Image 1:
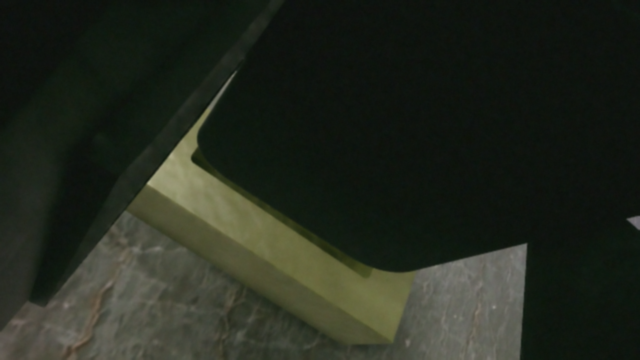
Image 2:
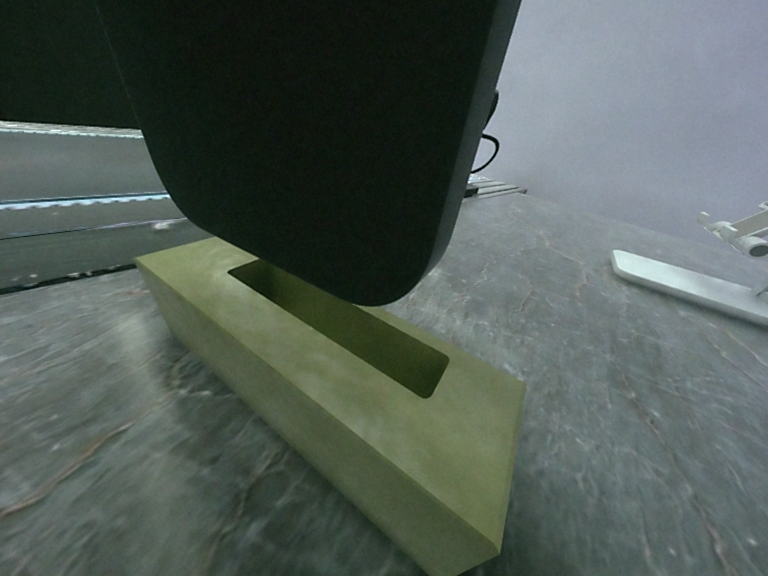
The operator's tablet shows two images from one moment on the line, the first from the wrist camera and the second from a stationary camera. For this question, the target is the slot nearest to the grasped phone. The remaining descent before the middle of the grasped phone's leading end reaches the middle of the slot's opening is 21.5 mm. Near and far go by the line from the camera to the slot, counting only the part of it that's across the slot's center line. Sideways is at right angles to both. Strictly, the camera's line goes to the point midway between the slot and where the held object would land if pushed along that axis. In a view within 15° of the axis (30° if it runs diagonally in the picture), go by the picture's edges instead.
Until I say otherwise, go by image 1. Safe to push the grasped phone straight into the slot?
Not yet. Shift the grasped phone 1.1 cm away from the camera. Then push it straight in.
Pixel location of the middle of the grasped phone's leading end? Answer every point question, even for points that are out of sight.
[297, 205]
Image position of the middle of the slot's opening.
[292, 205]
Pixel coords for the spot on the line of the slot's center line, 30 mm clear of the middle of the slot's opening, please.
[333, 182]
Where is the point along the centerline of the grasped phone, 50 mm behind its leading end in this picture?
[390, 147]
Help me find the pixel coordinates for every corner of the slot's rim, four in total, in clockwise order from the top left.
[212, 125], [382, 245], [368, 280], [188, 159]
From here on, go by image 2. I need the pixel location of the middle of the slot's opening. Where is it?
[324, 309]
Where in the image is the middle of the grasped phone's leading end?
[280, 253]
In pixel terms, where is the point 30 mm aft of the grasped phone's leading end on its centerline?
[261, 99]
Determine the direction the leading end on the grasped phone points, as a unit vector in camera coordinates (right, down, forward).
[-0.12, 0.82, 0.55]
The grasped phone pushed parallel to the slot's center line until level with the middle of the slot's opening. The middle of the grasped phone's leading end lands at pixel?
[288, 319]
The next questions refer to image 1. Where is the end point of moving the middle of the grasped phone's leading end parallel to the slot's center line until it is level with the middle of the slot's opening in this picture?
[270, 220]
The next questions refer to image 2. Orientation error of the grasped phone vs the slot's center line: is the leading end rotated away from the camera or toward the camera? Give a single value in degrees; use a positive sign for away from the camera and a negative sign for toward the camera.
-1
